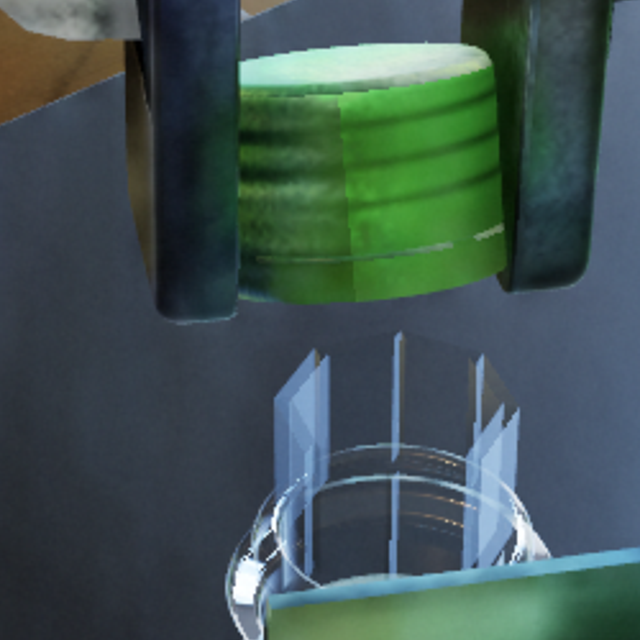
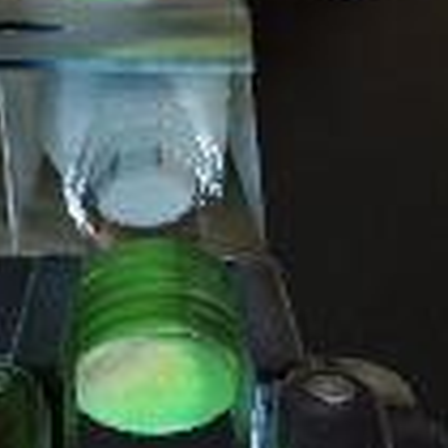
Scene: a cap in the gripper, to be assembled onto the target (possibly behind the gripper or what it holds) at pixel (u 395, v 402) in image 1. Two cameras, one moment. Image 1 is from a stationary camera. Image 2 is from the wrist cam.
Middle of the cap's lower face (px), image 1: (362, 270)
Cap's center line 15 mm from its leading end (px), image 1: (348, 94)
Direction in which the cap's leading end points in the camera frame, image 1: [0.09, 0.96, 0.28]
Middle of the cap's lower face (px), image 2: (153, 293)
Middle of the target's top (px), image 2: (145, 225)
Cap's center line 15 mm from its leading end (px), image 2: (155, 373)
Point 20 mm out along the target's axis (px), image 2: (147, 277)
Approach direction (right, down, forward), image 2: [-0.02, -0.35, 0.94]
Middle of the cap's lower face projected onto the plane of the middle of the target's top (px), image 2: (152, 272)
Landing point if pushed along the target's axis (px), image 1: (362, 346)
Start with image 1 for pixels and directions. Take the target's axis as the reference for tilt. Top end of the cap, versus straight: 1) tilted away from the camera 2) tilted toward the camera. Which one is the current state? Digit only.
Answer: 1
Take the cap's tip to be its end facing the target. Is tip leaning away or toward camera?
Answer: toward
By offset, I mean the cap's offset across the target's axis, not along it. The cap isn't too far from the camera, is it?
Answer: Yes, it is.
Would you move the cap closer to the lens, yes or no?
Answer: Yes
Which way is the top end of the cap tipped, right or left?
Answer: It's tipped left.
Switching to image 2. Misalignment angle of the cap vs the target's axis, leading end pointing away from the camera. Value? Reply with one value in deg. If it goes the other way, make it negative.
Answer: -24.4
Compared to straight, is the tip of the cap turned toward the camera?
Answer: Yes
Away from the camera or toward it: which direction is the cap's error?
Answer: Away from the camera.
